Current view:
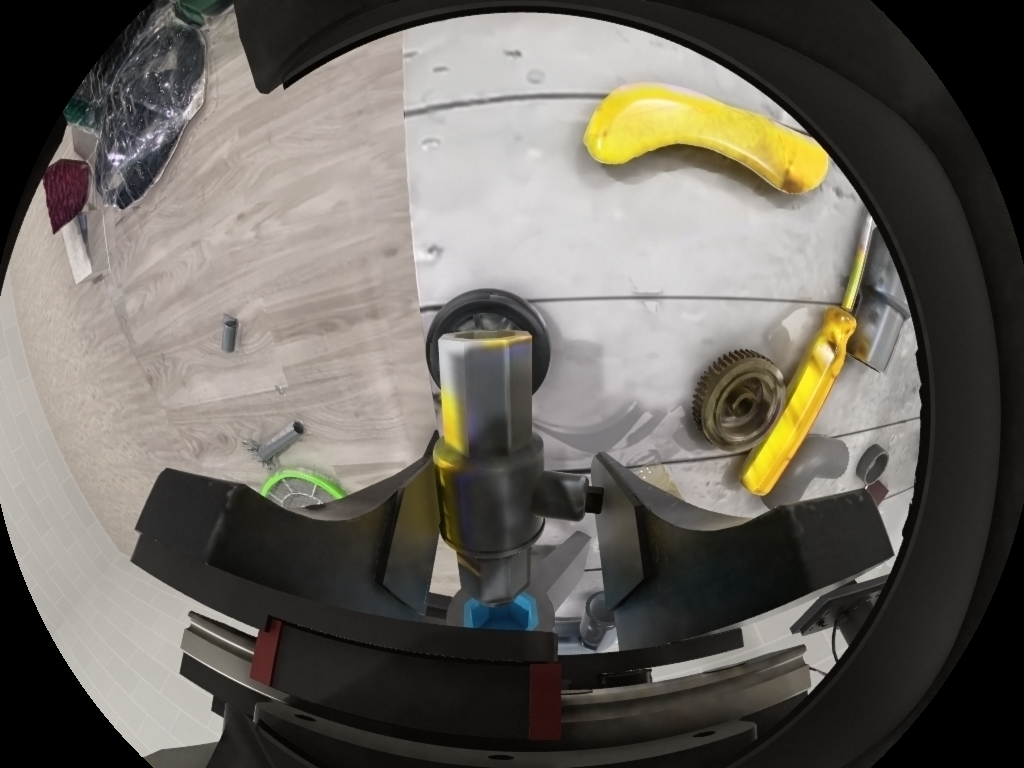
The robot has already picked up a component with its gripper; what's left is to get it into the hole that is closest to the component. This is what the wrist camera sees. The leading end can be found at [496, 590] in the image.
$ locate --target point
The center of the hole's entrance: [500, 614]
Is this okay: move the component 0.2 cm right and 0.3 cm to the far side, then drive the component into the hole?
Not yet. Tilt the component's tail end 9 deg to the near side, pivoting on its leading end. Then make that move, and push it straight in.

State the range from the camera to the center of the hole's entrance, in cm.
19.8 cm

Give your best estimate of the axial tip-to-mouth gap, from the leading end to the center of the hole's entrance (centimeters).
2.7 cm

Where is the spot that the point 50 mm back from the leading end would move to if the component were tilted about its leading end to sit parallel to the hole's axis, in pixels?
[493, 512]

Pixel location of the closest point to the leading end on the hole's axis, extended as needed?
[499, 585]

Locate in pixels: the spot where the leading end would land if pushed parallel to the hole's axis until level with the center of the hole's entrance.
[497, 619]
